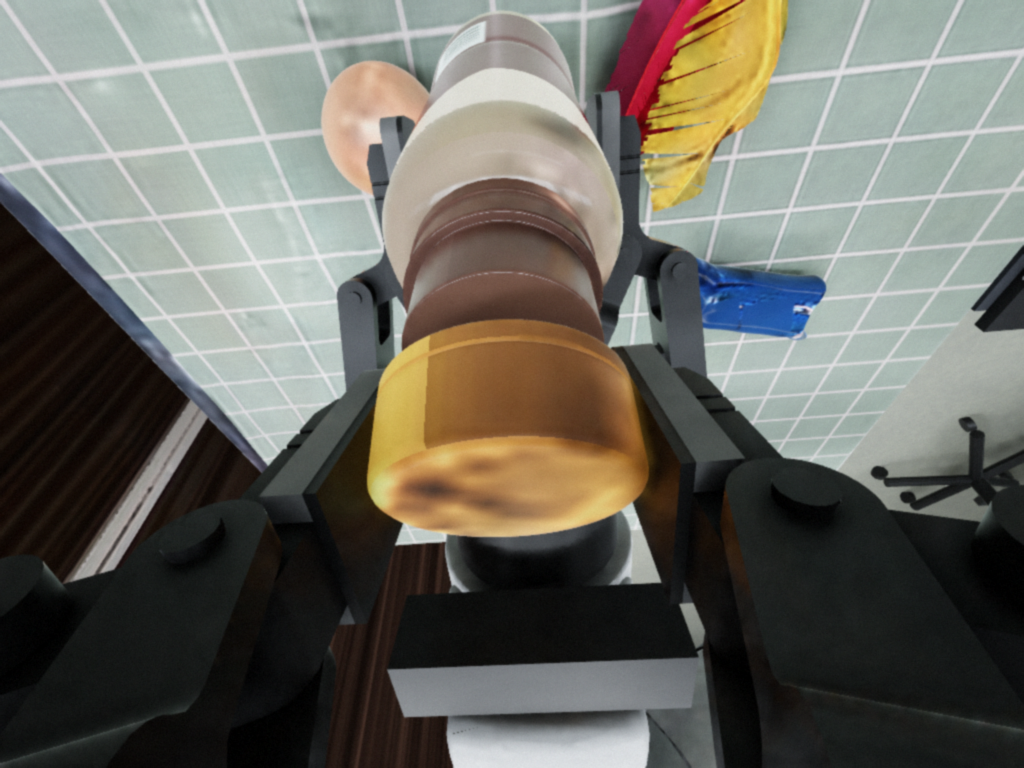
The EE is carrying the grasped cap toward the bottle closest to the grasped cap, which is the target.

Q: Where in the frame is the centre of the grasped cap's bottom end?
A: (505, 402)

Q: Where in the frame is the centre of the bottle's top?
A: (503, 359)

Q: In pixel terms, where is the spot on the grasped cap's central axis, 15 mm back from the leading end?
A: (509, 491)

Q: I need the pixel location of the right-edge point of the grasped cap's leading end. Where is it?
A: (626, 398)

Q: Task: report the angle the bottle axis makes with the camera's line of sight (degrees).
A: 43 degrees

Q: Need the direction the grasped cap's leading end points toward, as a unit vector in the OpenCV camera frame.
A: [-0.05, -0.82, 0.56]

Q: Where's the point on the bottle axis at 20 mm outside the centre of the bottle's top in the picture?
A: (504, 457)

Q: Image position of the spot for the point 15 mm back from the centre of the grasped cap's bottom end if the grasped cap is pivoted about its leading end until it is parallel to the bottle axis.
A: (506, 484)

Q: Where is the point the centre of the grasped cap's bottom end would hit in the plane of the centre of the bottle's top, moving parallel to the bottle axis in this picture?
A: (504, 368)

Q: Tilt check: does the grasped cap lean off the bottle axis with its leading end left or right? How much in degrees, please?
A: left, 1 degree

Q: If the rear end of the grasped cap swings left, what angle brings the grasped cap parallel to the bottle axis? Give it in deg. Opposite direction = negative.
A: 1

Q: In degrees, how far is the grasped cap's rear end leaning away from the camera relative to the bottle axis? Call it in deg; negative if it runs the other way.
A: 9

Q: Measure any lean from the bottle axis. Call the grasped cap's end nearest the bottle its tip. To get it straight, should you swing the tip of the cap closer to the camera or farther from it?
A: farther

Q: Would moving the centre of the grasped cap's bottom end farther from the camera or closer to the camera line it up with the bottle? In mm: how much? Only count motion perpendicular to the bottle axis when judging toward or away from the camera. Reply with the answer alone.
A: closer, 2.2 mm
